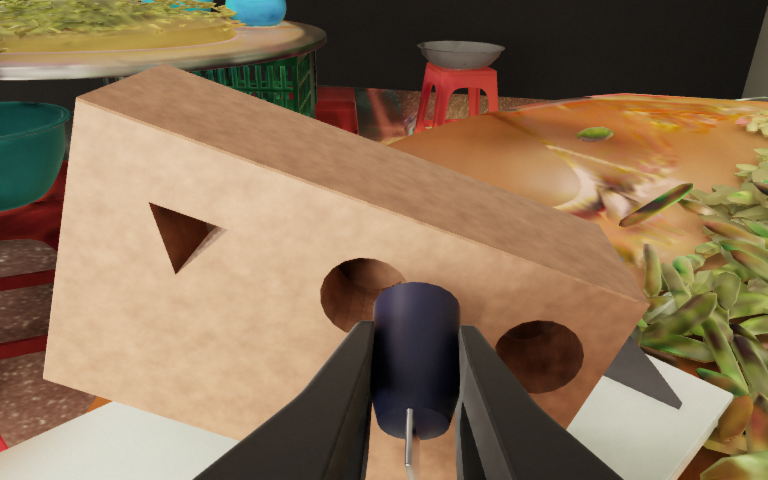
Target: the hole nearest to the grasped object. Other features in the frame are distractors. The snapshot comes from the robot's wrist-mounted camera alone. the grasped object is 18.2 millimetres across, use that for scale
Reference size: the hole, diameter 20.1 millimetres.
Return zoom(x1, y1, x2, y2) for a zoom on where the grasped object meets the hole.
zoom(290, 130, 640, 480)
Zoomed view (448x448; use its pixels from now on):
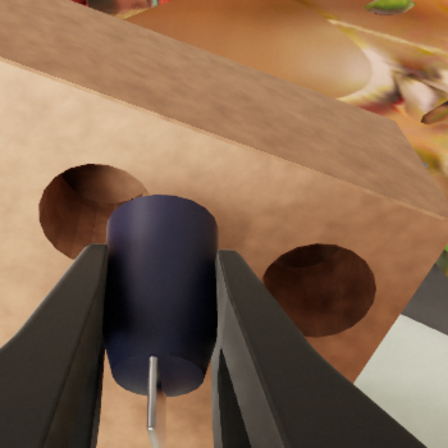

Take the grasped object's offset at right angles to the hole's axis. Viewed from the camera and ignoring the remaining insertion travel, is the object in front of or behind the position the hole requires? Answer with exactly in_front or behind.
in_front
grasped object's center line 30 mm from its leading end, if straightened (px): (157, 355)
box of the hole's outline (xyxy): [38, 163, 156, 265]

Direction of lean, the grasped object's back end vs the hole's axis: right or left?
right

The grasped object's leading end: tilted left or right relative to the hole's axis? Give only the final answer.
left
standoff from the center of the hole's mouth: 4 mm

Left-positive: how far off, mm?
-11 mm

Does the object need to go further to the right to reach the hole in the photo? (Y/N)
N
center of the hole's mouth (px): (97, 216)
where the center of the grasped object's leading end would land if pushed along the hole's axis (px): (162, 218)
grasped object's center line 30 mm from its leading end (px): (157, 405)

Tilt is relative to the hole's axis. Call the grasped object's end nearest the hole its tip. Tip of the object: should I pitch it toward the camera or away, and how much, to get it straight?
Away, 20°
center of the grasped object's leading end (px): (162, 230)
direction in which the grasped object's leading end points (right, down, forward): [0.06, -0.72, 0.70]
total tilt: 20 degrees
